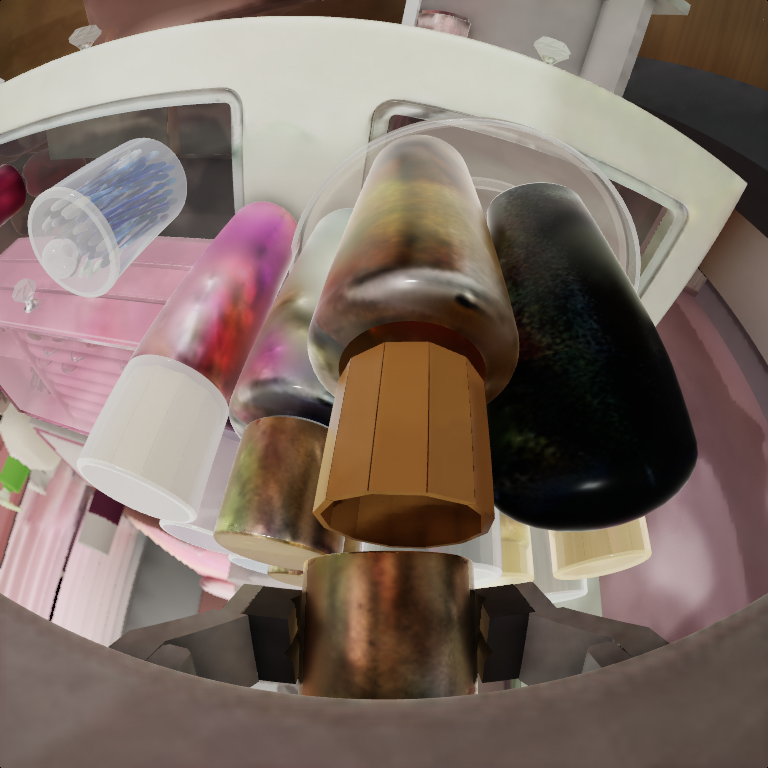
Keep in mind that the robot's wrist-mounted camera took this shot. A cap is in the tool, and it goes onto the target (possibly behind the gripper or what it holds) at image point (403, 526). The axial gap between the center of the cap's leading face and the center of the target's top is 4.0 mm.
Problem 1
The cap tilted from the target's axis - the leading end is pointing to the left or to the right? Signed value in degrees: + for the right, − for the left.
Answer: -4
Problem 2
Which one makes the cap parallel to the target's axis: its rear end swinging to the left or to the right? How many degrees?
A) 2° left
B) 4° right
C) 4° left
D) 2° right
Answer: C
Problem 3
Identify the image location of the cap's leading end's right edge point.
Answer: [471, 565]
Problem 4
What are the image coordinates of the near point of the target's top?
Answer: [407, 491]
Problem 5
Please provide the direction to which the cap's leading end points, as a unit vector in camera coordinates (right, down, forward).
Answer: [0.00, -0.78, 0.62]
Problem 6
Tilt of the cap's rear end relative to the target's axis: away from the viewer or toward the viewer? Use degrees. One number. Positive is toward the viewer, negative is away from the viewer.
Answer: -1
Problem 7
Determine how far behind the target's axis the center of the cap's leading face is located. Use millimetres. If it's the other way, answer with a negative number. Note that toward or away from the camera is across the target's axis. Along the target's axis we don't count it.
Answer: 21.9
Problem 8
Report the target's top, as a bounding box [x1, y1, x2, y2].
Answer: [313, 492, 492, 548]
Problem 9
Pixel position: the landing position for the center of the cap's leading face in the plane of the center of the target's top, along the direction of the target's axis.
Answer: [389, 552]
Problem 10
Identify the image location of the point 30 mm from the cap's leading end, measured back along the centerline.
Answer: [388, 690]
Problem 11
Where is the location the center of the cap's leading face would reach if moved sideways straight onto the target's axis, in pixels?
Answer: [402, 546]
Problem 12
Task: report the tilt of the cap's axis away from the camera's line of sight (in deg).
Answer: 80°
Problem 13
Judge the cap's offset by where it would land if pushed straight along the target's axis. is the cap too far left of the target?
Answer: yes
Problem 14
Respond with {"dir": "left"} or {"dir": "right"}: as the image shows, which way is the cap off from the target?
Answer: {"dir": "left"}
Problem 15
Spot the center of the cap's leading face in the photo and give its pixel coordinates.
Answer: [388, 568]
